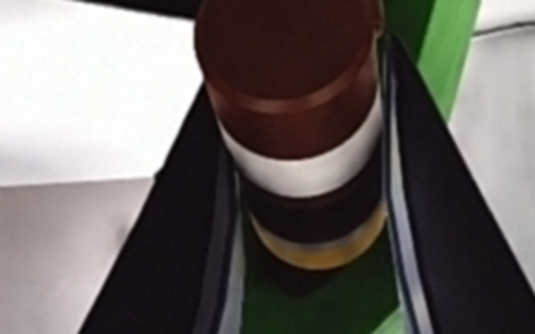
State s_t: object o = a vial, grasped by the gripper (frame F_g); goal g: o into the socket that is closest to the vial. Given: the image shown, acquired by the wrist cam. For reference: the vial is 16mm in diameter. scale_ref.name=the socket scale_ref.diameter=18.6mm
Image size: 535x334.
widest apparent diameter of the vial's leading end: 140 px
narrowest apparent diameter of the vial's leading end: 134 px
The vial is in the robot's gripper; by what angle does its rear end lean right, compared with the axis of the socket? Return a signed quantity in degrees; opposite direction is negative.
7
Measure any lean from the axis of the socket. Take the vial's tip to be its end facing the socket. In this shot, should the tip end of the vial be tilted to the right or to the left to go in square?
It should be tilted to the right.
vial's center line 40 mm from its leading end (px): (285, 36)
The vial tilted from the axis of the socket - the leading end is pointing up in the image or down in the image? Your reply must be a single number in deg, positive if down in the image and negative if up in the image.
15
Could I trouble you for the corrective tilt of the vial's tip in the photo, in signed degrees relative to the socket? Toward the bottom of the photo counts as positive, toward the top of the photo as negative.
-15°
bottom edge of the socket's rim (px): (285, 297)
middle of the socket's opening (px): (286, 222)
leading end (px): (319, 199)
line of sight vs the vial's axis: 21°
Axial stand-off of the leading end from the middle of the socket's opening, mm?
Hard to tell when looking along the axis: about 16 to 33 mm. A side view would settle it.
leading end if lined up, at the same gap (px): (240, 207)
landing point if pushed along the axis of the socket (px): (355, 215)
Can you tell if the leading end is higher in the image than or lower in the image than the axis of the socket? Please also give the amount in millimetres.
higher, 0.7 mm
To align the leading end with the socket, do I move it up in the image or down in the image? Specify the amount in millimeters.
down, 0.7 mm
